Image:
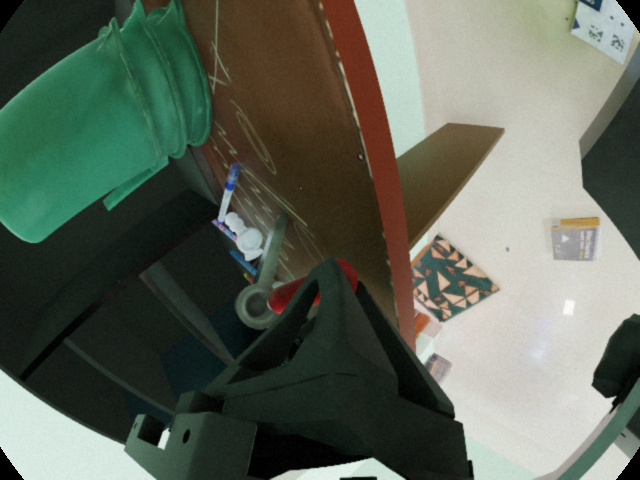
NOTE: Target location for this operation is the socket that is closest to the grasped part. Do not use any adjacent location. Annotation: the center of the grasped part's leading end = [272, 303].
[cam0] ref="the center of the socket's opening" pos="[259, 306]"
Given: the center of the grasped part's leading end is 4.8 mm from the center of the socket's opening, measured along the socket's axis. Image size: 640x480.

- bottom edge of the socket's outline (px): [259, 320]
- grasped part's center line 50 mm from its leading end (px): [325, 284]
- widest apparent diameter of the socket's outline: 29 px
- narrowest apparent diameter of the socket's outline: 28 px
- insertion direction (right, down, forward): [-0.34, 0.23, 0.91]
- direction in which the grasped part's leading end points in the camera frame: [-0.68, 0.37, 0.64]
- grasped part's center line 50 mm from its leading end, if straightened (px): [289, 303]
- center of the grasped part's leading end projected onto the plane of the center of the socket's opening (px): [271, 303]
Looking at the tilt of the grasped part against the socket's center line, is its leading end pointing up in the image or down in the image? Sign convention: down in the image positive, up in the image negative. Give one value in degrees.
+12
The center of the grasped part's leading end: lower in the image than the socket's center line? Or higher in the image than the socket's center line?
higher
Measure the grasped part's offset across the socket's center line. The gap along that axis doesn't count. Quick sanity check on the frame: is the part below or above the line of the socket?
Above
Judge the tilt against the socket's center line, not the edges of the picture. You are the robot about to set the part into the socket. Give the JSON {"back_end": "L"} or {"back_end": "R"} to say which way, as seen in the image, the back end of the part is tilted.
{"back_end": "R"}
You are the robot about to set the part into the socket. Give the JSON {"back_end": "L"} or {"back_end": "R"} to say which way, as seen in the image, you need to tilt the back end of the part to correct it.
{"back_end": "L"}
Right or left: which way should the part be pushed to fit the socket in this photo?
It should be pushed to the left.
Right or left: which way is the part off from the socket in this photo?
It's off to the right.
